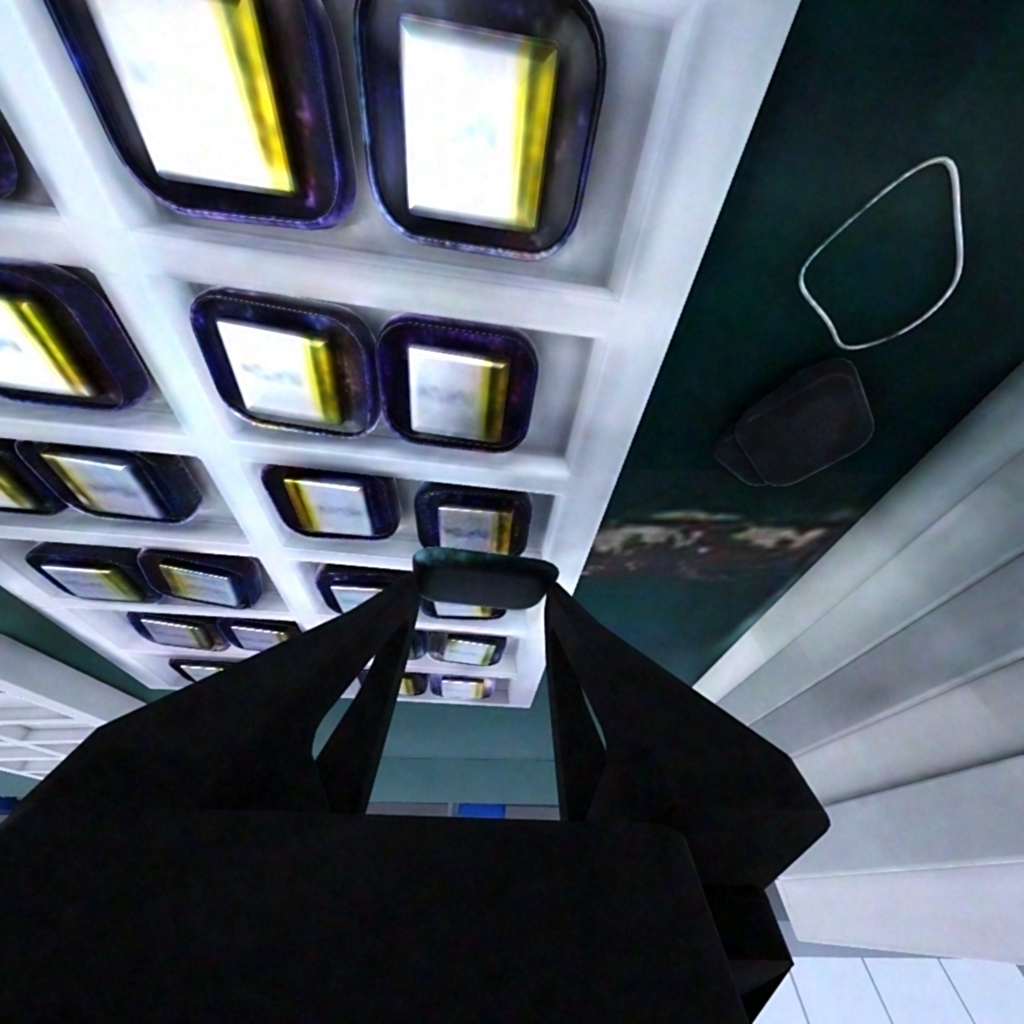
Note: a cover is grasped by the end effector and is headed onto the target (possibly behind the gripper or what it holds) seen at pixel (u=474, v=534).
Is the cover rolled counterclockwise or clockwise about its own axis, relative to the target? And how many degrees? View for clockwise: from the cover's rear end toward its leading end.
8° clockwise
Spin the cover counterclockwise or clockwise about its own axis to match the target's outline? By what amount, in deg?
8° counterclockwise
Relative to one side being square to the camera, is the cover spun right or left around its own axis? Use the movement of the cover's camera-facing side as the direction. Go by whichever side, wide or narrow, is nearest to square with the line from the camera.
Right
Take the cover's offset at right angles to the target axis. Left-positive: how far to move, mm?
5 mm
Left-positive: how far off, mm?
-5 mm
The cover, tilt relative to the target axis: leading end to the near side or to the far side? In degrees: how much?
14° to the near side
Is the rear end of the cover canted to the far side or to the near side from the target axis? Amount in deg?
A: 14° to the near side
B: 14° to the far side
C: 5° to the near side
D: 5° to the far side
B
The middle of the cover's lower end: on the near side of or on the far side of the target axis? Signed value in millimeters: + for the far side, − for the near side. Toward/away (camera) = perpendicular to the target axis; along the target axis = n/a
-7
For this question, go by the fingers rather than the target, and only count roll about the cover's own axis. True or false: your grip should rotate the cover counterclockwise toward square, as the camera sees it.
True
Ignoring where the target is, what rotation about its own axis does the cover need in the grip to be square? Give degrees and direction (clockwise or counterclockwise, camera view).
8° counterclockwise
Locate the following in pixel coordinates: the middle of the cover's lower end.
(483, 579)
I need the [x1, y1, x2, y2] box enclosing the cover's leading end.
[411, 542, 568, 605]
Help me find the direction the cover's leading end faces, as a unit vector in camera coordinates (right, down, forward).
[0.03, -0.82, 0.57]
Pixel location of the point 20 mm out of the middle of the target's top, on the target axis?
(469, 573)
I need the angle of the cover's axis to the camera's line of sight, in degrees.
66
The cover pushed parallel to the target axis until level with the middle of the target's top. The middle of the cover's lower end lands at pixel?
(488, 523)
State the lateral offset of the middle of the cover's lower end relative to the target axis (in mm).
9
